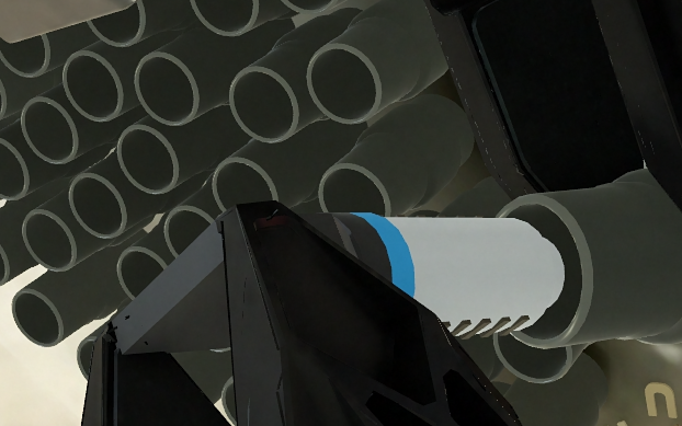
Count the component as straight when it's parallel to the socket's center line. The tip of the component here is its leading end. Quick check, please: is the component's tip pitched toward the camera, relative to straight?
No
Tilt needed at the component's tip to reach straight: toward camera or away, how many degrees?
Toward, 9°
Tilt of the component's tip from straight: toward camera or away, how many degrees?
Away, 9°
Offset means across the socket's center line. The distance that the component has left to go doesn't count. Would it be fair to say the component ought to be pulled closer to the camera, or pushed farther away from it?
pushed
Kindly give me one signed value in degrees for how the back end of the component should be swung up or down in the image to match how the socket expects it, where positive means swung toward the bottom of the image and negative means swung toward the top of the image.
+3°
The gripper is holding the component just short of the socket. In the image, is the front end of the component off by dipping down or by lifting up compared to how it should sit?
down
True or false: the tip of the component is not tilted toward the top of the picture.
True
